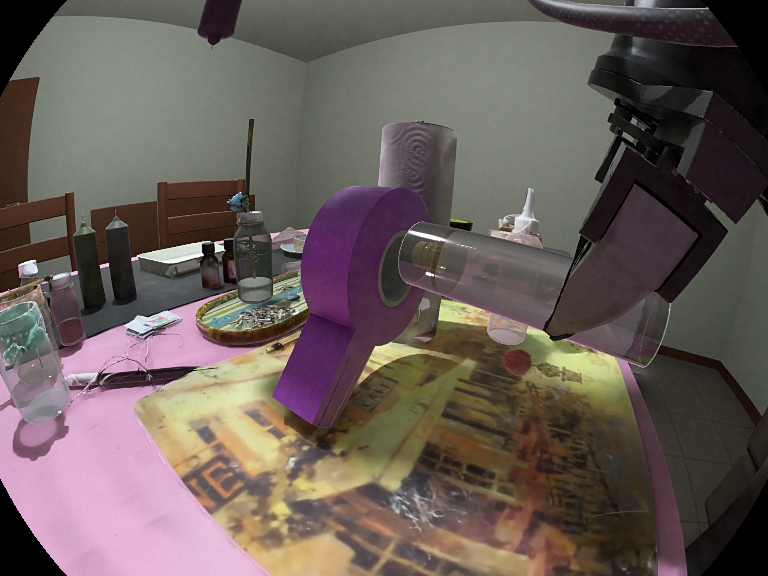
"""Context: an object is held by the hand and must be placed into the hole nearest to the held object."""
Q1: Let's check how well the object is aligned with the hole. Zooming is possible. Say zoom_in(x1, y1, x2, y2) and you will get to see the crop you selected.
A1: zoom_in(310, 90, 600, 380)
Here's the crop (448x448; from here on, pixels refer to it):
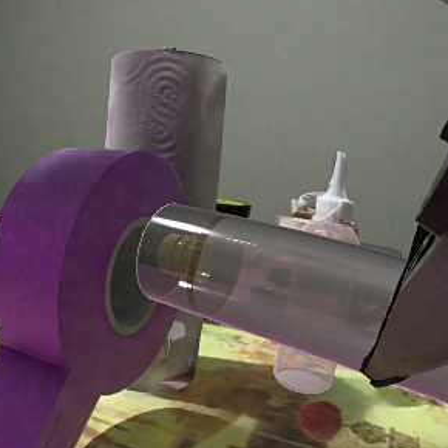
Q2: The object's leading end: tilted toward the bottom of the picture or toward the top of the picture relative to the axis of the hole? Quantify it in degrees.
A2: up, 4°
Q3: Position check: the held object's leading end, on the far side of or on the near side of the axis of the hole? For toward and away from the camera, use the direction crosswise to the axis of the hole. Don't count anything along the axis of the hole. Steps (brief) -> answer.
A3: Leading end at (166, 252), hole at (138, 276)
Gap along the axis ≈ 6.3 mm
Pushed straight in, it lands at (153, 250)
Its miss has a component of 9.6 px to the far side
Scale that way ≈ 1.09 px/mm
Offset = 9.6 / 1.09 = 8.8 mm
So: far side
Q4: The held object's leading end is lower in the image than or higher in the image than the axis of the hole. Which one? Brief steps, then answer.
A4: Leading end at (166, 252), hole at (138, 276)
Gap along the axis ≈ 6.3 mm
Pushed straight in, it lands at (153, 250)
Its miss has a component of 29.1 px toward the top of the picture
Scale that way ≈ 2.37 px/mm
Offset = 29.1 / 2.37 = 12.3 mm
So: higher
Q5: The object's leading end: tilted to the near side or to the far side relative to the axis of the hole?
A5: far side
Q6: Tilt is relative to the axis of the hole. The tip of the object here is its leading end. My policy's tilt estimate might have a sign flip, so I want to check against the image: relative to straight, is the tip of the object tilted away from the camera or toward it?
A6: The tip is tilted away from the camera.
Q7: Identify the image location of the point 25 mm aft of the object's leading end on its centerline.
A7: (218, 266)
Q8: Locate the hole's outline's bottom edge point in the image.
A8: (128, 327)
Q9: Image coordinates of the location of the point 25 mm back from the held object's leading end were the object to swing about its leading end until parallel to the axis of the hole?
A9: (221, 262)
